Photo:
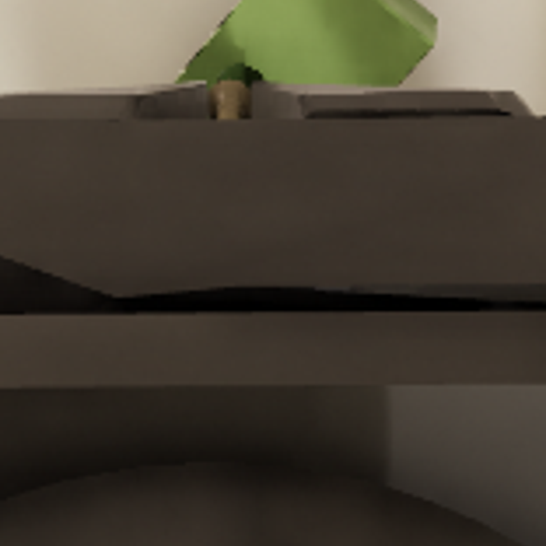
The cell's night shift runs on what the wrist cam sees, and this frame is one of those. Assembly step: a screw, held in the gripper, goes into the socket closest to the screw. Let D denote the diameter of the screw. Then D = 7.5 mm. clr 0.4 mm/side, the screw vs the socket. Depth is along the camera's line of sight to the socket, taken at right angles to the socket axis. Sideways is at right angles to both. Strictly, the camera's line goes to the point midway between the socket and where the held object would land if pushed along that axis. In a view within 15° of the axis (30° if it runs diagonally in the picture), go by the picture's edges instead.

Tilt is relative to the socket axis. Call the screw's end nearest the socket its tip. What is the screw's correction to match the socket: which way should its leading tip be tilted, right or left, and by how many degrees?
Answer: Right, 13 degrees
